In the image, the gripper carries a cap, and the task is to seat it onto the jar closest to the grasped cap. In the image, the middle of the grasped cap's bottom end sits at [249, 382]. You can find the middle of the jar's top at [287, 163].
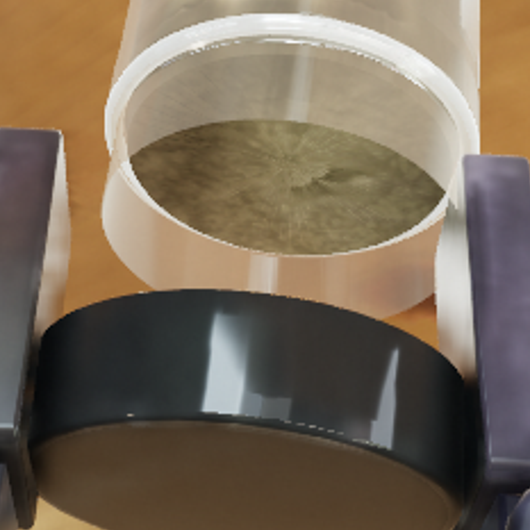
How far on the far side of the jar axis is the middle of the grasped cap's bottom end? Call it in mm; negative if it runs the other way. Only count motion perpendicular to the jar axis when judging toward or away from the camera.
2.0
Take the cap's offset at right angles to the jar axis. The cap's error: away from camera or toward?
Away from the camera.
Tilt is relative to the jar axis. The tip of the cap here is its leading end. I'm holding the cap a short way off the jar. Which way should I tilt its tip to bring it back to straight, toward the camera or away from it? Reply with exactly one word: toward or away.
away
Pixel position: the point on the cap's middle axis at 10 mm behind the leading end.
[239, 475]
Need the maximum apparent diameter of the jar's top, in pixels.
327 px
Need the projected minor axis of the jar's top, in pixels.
199 px
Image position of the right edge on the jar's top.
[451, 181]
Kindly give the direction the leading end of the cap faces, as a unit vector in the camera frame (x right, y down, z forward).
[0.11, -0.85, 0.51]
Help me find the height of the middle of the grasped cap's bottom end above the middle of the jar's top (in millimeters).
27.5 mm
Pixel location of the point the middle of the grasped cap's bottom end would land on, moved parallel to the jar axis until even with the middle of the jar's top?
[273, 172]
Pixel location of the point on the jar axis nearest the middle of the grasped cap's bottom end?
[264, 374]
